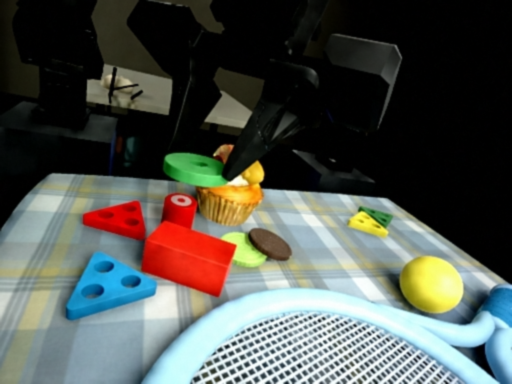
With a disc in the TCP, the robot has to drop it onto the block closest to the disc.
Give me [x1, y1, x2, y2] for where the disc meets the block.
[80, 140, 270, 330]
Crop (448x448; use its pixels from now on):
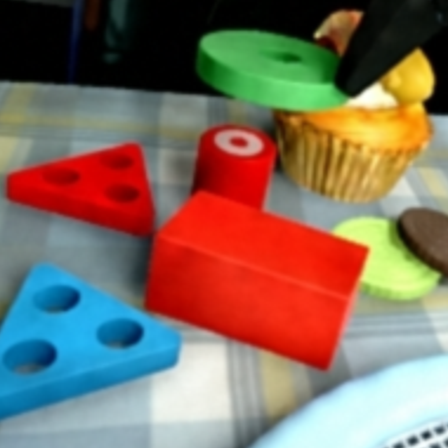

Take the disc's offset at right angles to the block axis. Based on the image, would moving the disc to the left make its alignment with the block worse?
Yes

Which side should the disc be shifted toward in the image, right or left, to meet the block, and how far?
Right, 8 mm

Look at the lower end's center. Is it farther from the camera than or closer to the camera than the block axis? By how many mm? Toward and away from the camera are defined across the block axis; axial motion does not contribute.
8 mm farther

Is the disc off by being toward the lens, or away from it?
Away from the lens, 8 mm.

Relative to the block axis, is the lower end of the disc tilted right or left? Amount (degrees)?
1 degree right

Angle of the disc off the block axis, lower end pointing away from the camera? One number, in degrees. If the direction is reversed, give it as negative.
-4

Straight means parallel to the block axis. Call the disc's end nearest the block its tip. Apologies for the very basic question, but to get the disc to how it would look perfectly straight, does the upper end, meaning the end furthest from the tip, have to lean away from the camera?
No

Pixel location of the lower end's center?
(275, 81)

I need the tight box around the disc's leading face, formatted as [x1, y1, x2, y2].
[195, 54, 350, 111]

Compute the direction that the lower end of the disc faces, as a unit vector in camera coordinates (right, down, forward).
[-0.25, 0.91, 0.33]

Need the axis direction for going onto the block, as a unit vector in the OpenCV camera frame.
[-0.27, 0.88, 0.39]

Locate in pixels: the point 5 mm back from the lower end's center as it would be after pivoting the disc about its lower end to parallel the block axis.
(278, 65)

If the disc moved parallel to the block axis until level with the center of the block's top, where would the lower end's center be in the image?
(246, 219)

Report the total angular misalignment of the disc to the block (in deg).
4
